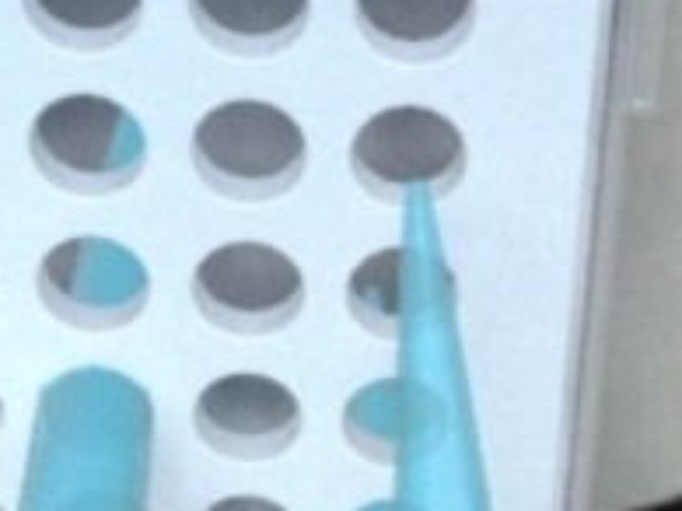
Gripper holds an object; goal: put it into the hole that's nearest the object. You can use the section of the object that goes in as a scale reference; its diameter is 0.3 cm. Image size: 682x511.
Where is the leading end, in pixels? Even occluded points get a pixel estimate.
x=416, y=186
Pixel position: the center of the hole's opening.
x=408, y=159
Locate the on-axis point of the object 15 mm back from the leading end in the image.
x=430, y=359
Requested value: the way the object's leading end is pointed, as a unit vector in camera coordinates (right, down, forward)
[-0.06, -0.78, 0.62]
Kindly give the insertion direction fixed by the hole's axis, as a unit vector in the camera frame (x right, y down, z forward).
[-0.02, -0.60, 0.80]
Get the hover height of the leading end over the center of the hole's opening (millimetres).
7.1
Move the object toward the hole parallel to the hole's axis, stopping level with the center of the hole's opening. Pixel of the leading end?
x=415, y=135
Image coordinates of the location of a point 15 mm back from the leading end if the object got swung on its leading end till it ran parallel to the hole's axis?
x=420, y=308
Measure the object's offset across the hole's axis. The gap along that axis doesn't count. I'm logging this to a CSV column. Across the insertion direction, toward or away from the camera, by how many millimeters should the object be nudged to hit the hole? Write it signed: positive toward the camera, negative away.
-1.8
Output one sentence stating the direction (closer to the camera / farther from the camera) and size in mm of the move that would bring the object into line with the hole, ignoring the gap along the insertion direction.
Move it 1.8 mm farther from the camera.
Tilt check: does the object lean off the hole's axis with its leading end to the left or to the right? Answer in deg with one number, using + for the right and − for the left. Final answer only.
-2.1
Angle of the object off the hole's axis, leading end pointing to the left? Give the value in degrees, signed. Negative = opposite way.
2.1
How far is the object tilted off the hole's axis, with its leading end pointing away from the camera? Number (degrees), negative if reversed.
-14.8
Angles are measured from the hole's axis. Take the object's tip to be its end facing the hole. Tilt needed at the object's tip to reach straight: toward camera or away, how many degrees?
Away, 14.8°
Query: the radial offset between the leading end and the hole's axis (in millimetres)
1.9
